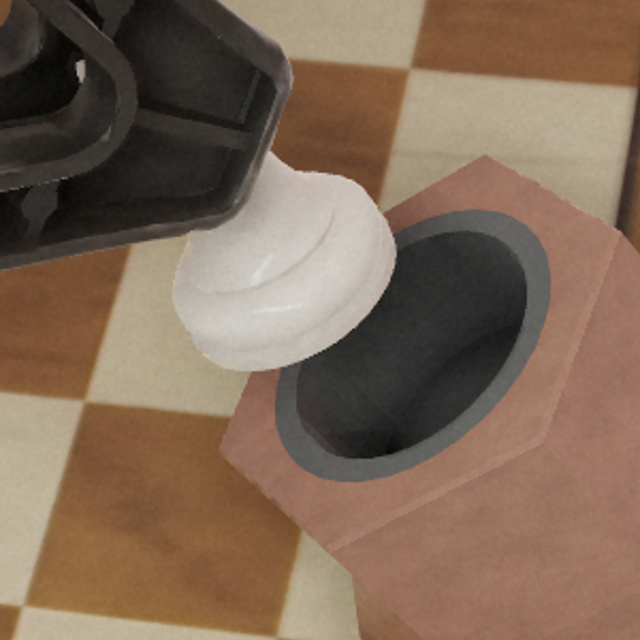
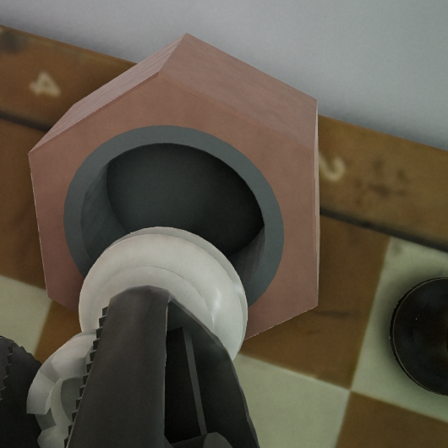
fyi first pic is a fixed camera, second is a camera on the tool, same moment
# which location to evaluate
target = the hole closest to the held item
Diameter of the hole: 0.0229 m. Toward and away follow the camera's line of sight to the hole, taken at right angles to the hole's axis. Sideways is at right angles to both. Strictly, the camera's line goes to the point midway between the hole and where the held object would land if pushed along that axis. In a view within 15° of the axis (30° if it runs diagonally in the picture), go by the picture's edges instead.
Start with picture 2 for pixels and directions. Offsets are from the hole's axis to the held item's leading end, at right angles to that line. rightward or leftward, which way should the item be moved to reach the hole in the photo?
leftward
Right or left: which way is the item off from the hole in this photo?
It's off to the right.
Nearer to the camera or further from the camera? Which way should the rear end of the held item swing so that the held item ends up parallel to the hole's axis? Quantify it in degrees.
Further, 7.8 deg
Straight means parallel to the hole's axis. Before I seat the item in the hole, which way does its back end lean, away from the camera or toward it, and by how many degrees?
Toward the camera, by 7.8 degrees.
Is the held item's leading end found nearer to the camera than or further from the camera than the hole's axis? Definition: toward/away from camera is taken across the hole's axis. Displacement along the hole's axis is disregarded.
Further
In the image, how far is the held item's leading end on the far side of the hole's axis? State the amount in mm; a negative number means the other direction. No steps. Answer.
2.6
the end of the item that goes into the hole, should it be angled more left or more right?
left
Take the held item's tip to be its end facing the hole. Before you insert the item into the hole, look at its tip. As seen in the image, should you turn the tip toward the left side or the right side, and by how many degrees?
The left side, 7.3 degrees
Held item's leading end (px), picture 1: (295, 291)
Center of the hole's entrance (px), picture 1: (408, 342)
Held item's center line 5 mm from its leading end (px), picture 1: (268, 247)
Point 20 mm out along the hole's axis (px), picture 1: (267, 196)
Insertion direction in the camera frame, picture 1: [0.57, 0.51, 0.65]
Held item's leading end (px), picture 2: (167, 304)
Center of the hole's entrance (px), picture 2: (170, 230)
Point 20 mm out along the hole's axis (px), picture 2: (136, 316)
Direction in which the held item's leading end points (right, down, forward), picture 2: [0.30, -0.15, 0.94]
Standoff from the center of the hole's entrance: 11.7 mm
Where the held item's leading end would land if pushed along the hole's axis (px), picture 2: (184, 255)
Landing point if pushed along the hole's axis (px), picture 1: (376, 373)
